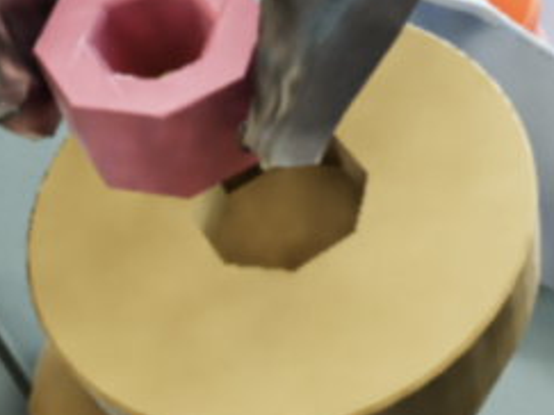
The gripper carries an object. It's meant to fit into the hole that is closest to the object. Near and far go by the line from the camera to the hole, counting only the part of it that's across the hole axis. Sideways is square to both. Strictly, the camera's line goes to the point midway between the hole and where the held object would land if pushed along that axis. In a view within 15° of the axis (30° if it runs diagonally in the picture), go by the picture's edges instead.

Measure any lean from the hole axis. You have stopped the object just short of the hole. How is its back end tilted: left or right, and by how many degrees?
Right, 5°
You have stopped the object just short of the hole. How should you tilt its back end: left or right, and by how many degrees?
Left, 5°
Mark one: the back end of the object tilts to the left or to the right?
right
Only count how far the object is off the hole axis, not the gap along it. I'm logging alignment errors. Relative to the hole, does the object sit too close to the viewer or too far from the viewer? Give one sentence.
It sits too close to the viewer.
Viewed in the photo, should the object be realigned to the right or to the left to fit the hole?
Right
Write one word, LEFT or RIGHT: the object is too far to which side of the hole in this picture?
LEFT
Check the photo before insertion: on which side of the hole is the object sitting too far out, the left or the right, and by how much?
The left, 6.6 mm
